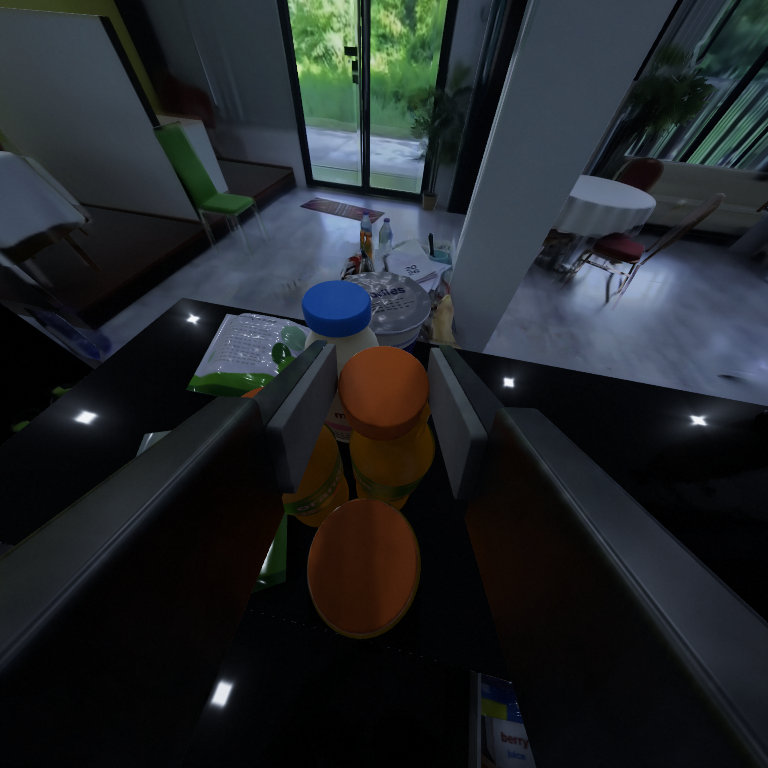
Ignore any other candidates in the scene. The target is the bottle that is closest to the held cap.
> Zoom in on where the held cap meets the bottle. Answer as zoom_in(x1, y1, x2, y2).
zoom_in(260, 350, 450, 540)
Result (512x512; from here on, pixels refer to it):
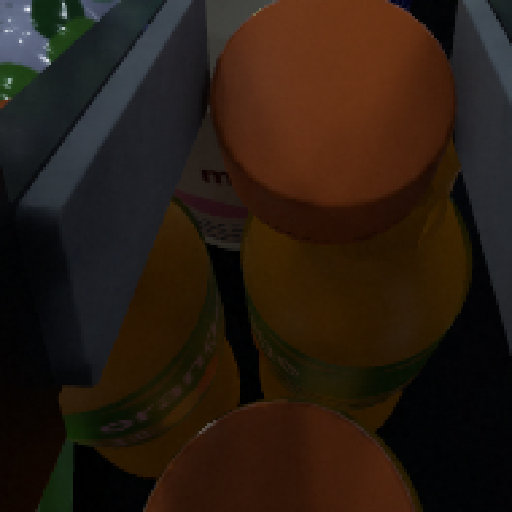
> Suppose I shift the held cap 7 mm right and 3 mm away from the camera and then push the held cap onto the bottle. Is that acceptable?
Not yet. Tilt the held cap's rear end 10° away from the camera, pivoting on its lower end. Then make that move, and slide it straight on.
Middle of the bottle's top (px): [377, 148]
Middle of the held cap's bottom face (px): [330, 139]
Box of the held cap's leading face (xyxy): [224, 47, 436, 246]
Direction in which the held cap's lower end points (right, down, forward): [-0.03, 0.44, 0.90]
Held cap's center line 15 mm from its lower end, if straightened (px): [336, 80]
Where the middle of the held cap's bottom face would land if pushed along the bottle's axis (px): [329, 156]
